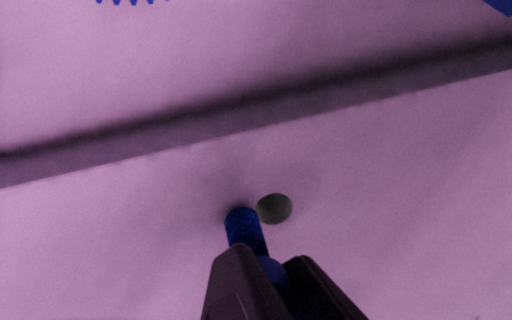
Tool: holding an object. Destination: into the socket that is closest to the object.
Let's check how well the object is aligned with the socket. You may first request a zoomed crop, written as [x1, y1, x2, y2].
[150, 150, 320, 320]
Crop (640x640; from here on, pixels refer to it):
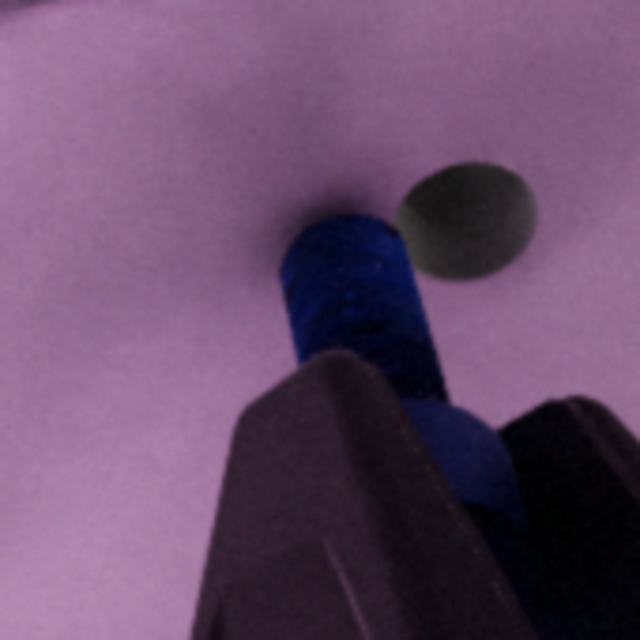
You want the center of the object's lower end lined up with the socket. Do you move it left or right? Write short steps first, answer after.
Leading end at (342, 262), socket at (466, 224)
Gap along the axis ≈ 1.0 mm
Pushed straight in, it lands at (340, 251)
Its miss has a component of 128.7 px left
Scale that way ≈ 15.83 px/mm
Offset = 128.7 / 15.83 = 8.1 mm
Answer: Right
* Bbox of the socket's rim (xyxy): [396, 165, 536, 280]
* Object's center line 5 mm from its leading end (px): (354, 312)
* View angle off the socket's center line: 39°
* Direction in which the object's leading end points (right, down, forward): [-0.16, -0.53, 0.83]
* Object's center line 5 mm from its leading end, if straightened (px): (354, 312)
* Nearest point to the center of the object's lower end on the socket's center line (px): (469, 234)
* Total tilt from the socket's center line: 0°
